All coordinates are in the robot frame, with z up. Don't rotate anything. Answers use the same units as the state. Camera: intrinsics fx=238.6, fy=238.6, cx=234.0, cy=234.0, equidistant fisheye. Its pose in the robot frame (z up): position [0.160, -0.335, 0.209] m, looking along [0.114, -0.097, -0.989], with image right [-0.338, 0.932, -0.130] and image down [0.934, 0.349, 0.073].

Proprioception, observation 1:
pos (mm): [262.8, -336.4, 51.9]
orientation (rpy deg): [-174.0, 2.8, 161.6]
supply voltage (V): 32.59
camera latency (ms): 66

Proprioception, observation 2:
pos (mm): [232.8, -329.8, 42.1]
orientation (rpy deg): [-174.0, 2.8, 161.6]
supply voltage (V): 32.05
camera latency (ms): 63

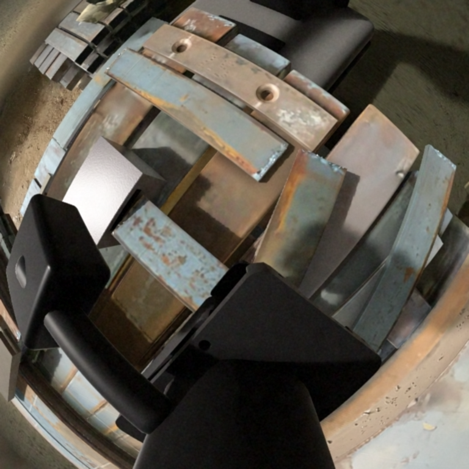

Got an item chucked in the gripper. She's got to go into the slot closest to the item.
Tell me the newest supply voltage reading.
32.05 V
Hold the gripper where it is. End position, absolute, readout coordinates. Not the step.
[232.8, -329.8, 42.1]
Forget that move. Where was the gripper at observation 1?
[262.8, -336.4, 51.9]
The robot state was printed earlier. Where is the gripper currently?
[232.8, -329.8, 42.1]
